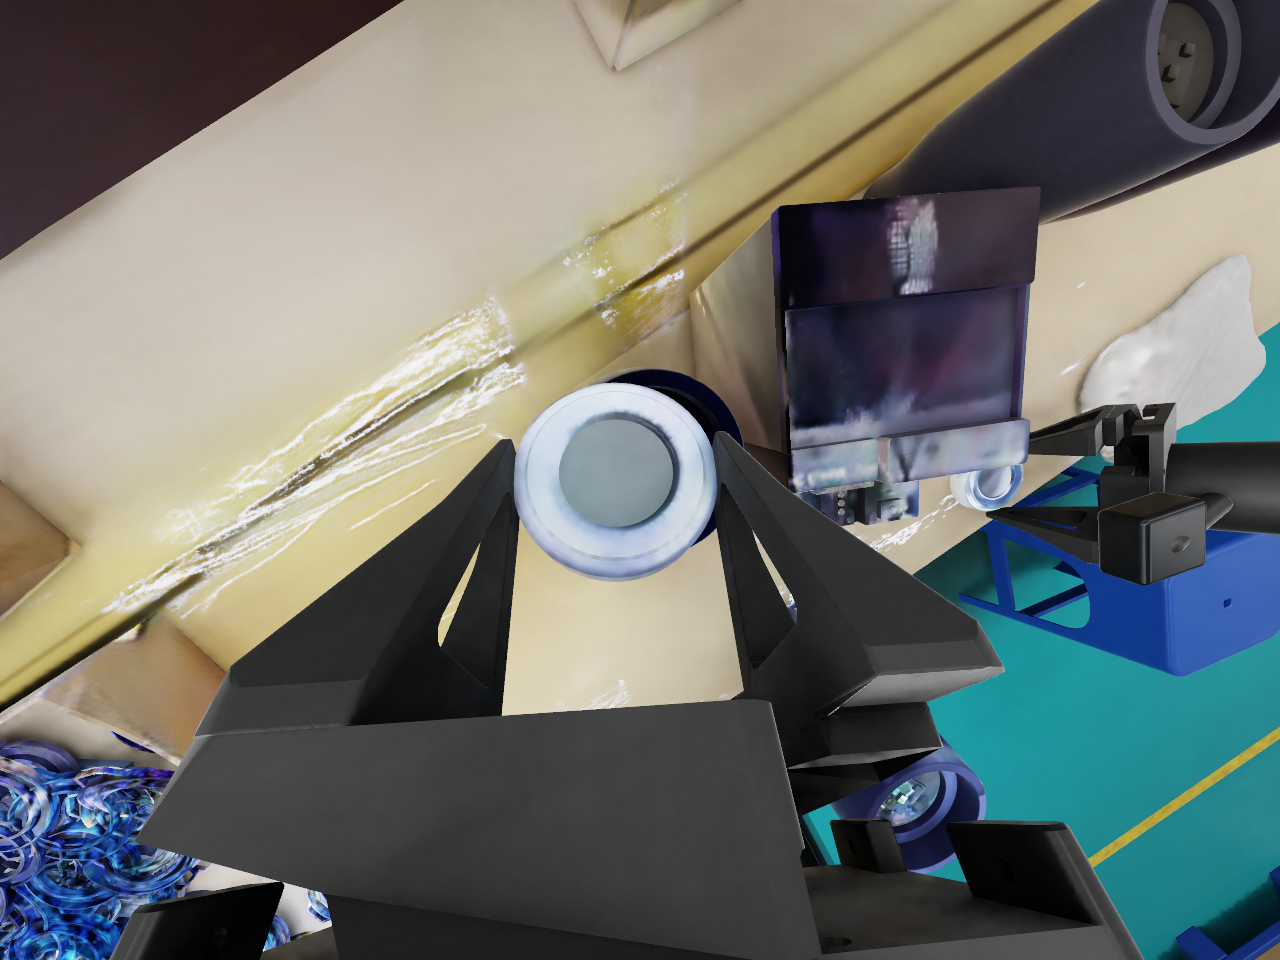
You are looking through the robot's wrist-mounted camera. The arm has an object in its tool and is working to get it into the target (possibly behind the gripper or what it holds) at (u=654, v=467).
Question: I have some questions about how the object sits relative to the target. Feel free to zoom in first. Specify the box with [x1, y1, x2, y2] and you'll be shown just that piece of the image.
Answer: [380, 320, 770, 710]
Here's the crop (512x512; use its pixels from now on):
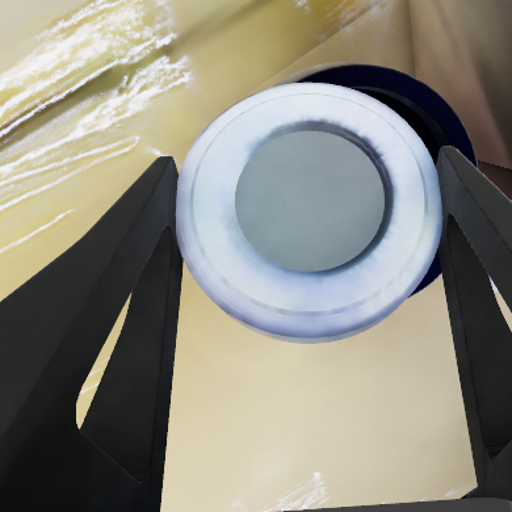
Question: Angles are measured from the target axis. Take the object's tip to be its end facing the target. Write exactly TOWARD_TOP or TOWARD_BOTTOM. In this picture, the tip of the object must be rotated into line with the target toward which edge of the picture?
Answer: TOWARD_TOP
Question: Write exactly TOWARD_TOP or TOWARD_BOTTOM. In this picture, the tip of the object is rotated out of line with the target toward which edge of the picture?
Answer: TOWARD_BOTTOM
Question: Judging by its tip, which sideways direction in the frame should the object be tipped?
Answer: Left
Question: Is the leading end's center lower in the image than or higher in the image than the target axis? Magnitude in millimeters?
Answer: 1.2 mm lower
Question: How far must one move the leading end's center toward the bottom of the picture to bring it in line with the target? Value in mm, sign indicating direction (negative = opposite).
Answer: -1.2
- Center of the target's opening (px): (359, 193)
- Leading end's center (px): (310, 218)
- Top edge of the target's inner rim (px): (360, 86)
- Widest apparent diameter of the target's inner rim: 210 px
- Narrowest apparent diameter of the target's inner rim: 202 px
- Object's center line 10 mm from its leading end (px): (310, 204)
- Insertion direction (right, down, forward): [-0.13, -0.19, 0.97]
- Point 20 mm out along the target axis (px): (372, 206)
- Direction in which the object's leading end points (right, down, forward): [-0.05, 0.32, 0.95]
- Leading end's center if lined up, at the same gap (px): (378, 211)
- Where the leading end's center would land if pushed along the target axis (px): (303, 199)
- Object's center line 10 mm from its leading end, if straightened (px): (314, 227)
